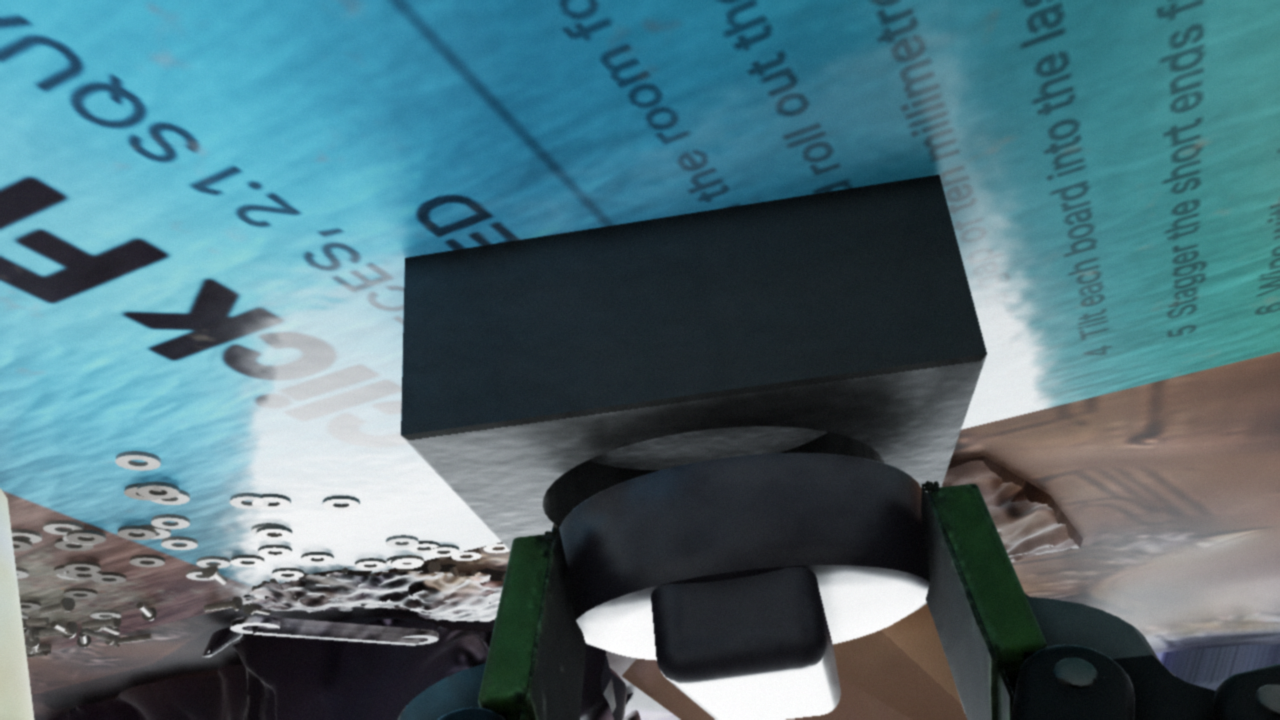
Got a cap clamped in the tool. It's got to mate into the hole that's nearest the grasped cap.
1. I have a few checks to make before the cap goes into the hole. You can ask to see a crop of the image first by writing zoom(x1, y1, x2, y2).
zoom(480, 80, 1120, 720)
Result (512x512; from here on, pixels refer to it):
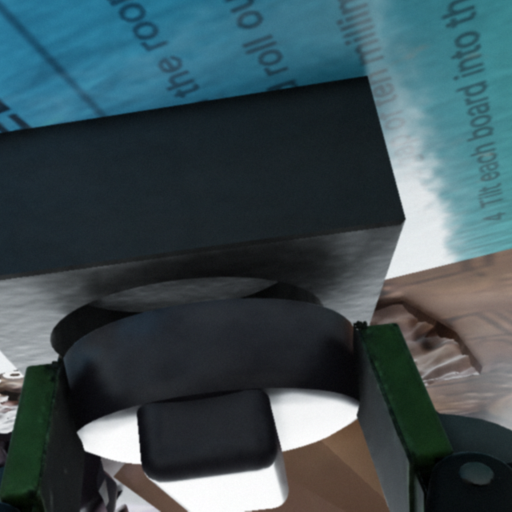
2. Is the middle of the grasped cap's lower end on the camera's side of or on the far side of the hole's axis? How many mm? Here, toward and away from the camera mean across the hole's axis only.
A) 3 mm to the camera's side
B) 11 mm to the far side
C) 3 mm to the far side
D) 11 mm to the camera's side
D
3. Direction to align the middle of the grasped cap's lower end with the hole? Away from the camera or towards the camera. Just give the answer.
away
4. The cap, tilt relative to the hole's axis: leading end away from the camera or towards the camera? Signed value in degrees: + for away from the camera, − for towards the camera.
0
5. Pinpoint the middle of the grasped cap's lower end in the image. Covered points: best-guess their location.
(207, 352)
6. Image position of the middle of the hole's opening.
(186, 332)
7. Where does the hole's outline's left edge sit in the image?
(52, 347)
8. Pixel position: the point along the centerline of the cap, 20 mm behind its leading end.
(219, 446)
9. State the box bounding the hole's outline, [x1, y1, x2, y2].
[50, 276, 323, 373]
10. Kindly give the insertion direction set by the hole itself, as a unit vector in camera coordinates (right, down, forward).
[-0.08, -0.89, 0.45]
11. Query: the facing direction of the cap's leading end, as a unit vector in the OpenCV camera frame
[-0.08, -0.89, 0.45]
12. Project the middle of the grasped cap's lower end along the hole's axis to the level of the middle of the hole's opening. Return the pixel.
(201, 314)
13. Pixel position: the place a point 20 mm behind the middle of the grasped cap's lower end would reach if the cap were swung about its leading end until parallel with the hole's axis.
(219, 446)
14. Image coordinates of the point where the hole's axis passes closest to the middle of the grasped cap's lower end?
(191, 368)
